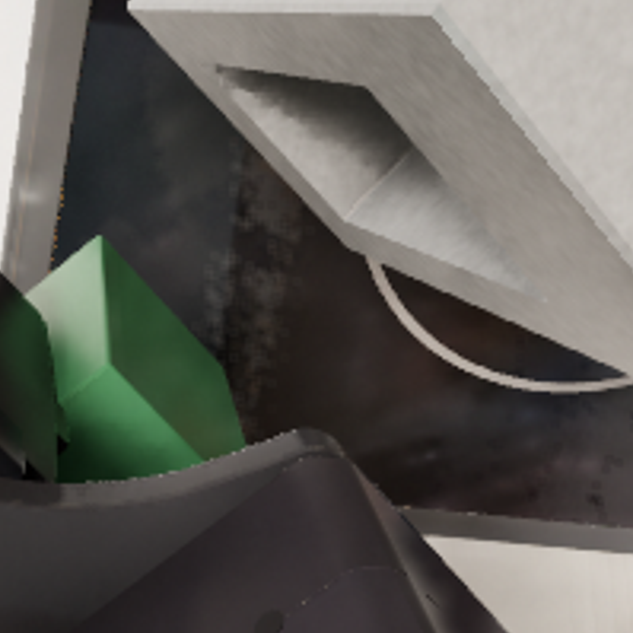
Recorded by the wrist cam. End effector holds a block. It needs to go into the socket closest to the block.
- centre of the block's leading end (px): (177, 365)
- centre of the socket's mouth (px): (352, 167)
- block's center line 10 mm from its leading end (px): (111, 416)
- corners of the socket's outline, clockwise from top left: (199, 61), (366, 86), (549, 303), (344, 221)
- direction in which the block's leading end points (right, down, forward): [0.76, -0.62, -0.20]
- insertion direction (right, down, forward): [0.68, -0.73, 0.02]
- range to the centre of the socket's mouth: 12.4 cm
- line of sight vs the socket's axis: 77°
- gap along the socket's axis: 30 mm
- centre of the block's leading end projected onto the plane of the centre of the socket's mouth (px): (353, 177)
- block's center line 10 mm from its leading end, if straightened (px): (117, 429)

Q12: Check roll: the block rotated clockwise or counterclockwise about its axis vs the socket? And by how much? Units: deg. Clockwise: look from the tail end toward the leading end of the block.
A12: 4° counterclockwise

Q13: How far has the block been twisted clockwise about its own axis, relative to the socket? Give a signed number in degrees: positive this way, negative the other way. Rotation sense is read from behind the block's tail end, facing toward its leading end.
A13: -4

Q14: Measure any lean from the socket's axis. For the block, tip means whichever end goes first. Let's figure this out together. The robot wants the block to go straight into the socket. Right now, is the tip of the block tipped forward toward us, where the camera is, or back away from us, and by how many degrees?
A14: Forward toward us, 12 degrees.

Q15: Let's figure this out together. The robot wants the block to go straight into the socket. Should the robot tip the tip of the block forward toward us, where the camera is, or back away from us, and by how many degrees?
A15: Back away from us, 12 degrees.

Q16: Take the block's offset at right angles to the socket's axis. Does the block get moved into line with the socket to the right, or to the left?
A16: left

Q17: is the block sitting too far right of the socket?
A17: yes

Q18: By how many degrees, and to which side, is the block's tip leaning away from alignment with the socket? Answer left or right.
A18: 9 degrees, right

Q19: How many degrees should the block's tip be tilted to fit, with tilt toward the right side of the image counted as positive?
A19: -9°

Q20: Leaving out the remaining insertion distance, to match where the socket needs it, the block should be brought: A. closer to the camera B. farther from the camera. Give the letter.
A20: A

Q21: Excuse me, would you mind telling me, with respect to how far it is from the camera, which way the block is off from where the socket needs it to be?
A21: Too far from the camera
